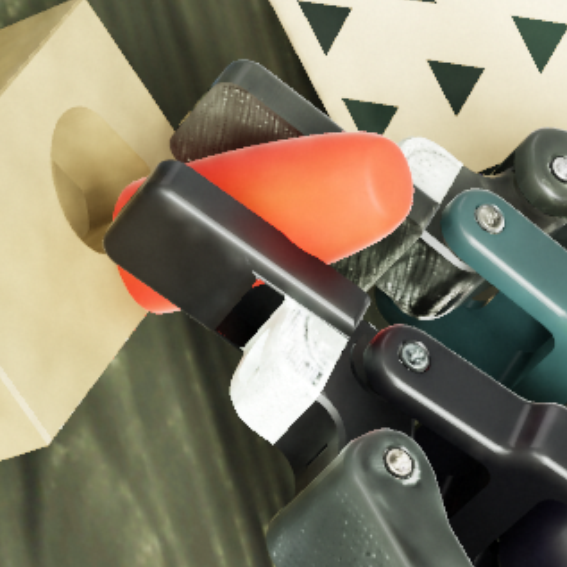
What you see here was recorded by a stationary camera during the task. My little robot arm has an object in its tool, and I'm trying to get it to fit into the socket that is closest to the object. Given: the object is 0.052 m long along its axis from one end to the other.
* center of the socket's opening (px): (101, 180)
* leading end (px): (157, 247)
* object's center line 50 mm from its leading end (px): (394, 179)
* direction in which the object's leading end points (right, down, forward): [-0.68, 0.20, 0.71]
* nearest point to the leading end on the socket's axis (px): (106, 178)
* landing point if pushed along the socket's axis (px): (152, 249)
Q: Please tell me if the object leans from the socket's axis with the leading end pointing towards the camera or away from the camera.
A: away
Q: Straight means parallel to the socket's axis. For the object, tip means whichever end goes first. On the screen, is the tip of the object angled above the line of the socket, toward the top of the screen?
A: Yes
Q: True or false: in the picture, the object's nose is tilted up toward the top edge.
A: True
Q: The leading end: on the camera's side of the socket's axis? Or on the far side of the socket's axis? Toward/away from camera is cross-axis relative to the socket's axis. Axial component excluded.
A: far side
